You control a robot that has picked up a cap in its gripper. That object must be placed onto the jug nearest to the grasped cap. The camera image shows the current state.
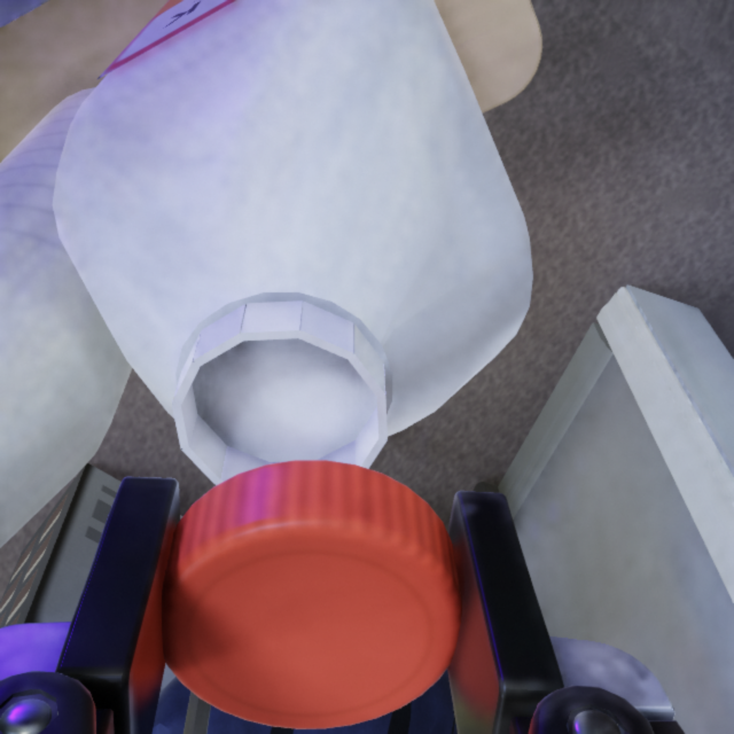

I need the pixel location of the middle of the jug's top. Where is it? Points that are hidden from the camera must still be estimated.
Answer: (280,422)
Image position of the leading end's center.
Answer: (311,565)
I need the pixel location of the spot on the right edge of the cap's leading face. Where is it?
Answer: (452,571)
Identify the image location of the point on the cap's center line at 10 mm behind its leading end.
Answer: (310,621)
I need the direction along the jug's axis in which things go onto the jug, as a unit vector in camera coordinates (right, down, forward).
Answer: [-0.02, -0.55, 0.84]
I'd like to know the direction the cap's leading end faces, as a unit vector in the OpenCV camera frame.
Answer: [-0.03, -0.55, 0.84]
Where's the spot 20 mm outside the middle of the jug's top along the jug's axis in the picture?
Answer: (271,508)
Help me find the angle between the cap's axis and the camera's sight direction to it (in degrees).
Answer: 46
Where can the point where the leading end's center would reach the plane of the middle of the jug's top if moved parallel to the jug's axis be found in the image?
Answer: (316,458)
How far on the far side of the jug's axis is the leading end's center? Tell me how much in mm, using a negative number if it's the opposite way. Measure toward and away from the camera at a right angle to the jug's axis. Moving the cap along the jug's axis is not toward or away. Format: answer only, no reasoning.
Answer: +6.8
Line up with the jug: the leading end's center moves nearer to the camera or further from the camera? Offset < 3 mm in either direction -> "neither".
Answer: nearer
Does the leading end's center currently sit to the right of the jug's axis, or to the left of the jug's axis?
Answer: right
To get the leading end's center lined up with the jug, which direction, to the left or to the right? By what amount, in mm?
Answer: 6.2 mm left
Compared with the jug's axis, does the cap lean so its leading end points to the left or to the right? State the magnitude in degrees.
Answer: 1° left
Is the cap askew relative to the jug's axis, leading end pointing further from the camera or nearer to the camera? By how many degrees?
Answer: 0°
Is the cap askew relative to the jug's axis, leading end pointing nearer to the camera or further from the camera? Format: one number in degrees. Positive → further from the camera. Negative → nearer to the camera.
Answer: 0
